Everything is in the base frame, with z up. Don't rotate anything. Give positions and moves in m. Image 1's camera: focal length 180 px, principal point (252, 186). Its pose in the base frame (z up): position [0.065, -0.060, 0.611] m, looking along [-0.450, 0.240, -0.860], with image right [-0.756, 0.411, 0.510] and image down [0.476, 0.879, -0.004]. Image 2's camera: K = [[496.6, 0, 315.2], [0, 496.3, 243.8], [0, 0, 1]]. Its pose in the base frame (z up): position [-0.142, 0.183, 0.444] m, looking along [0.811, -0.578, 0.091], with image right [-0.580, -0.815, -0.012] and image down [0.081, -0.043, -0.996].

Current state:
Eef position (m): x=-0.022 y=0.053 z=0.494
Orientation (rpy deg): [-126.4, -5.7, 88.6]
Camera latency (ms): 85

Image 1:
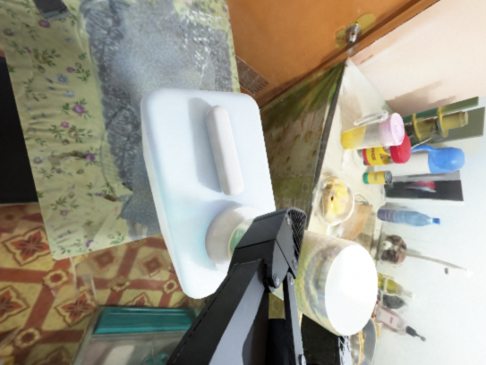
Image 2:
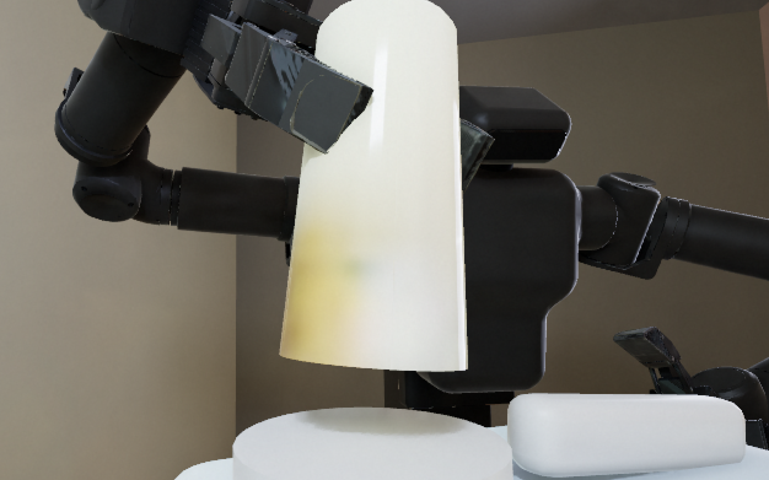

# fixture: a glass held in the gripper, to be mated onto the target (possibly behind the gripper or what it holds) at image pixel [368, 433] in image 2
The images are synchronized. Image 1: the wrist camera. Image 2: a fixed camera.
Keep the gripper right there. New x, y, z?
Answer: x=-0.022 y=0.053 z=0.494
